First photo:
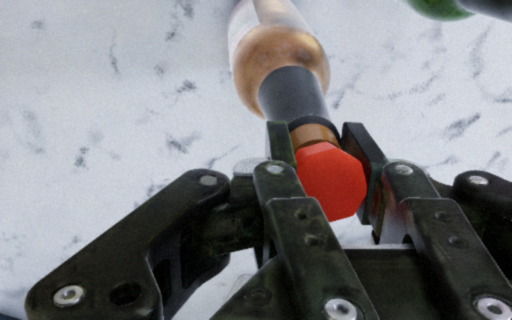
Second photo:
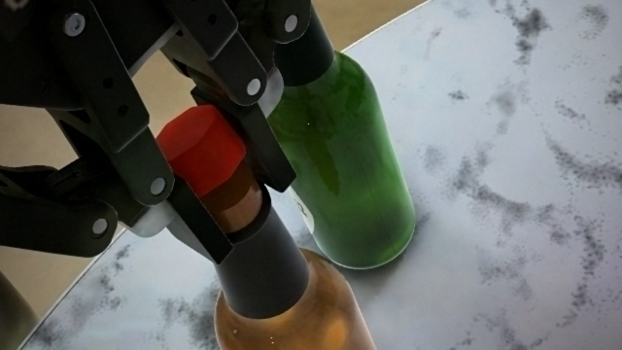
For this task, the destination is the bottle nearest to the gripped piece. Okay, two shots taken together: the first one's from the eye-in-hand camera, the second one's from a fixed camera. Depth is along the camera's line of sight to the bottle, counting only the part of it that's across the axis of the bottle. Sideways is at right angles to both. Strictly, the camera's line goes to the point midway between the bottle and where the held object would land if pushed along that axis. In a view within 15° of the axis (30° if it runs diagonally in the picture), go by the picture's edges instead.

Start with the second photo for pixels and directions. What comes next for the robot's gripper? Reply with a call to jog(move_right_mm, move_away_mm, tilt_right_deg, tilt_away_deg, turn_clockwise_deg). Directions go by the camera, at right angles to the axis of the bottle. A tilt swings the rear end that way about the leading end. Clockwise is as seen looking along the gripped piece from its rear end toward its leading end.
jog(-0.2, 0.4, 10, -22, 0)
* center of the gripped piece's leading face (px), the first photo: [320, 178]
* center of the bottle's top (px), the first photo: [316, 164]
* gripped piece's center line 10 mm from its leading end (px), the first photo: [327, 183]
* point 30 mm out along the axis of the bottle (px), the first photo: [335, 216]
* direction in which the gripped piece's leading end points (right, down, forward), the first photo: [-0.06, -0.12, 0.99]
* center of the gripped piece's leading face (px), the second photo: [210, 167]
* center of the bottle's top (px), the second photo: [218, 183]
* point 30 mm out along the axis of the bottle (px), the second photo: [183, 120]
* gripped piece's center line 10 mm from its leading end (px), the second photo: [189, 143]
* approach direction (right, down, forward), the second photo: [0.24, 0.56, 0.79]
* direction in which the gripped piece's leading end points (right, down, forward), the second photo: [0.53, 0.67, 0.52]
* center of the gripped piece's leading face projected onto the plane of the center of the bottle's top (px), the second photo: [219, 183]
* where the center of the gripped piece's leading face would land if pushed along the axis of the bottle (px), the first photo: [316, 165]
